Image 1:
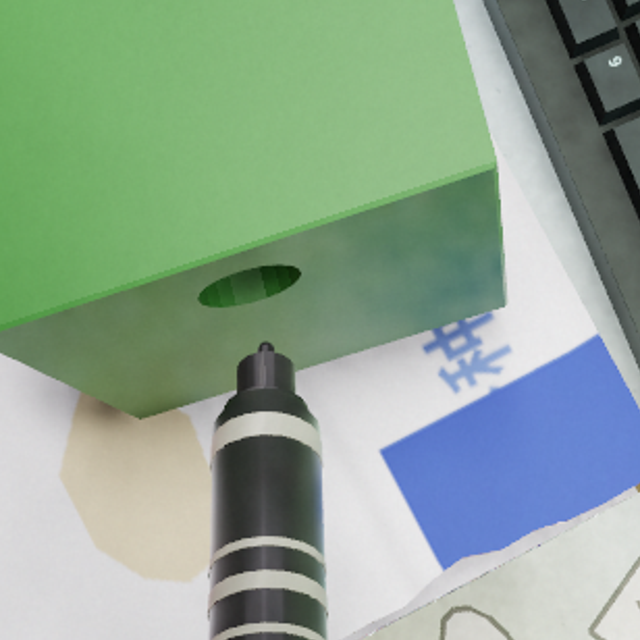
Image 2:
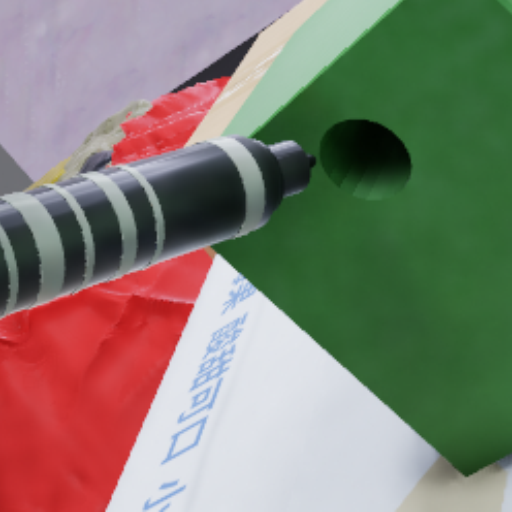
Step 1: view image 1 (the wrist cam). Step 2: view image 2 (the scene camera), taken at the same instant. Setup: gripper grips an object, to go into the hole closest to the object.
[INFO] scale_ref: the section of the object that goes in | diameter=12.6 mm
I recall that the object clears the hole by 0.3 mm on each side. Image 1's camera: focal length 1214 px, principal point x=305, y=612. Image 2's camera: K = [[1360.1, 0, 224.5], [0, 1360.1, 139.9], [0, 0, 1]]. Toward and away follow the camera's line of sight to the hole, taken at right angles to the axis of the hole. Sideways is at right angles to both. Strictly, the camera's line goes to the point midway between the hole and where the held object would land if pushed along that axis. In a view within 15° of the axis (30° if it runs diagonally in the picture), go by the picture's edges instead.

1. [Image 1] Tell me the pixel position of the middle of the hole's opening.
x=249, y=286
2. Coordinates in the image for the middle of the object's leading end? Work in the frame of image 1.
x=266, y=343
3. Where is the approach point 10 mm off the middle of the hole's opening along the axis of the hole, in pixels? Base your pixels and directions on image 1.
x=269, y=363
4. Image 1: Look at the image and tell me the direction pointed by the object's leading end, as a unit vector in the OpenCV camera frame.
[-0.02, -0.88, 0.48]
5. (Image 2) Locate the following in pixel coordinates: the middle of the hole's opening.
x=364, y=160
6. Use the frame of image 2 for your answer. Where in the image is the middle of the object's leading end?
x=314, y=159
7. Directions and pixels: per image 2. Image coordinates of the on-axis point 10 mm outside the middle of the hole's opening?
x=343, y=200
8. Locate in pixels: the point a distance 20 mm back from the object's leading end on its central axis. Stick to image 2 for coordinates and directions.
x=200, y=194
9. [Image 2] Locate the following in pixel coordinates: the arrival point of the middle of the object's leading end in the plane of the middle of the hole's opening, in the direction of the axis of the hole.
x=335, y=123
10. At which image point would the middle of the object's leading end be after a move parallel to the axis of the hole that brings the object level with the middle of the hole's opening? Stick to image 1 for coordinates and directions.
x=246, y=269
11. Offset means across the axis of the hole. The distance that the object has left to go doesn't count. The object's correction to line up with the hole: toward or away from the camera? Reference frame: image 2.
Away
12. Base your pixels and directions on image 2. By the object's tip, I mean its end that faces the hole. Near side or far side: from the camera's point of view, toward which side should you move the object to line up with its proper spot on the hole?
Far side
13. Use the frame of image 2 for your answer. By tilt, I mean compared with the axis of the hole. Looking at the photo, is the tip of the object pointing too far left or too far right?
It's pointing too far right.
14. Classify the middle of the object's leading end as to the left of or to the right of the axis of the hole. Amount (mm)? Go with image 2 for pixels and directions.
6.0 mm left
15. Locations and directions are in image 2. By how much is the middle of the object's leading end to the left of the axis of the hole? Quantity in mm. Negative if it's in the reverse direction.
6.0
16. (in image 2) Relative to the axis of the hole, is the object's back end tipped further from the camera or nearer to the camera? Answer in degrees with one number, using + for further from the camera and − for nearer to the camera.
-1
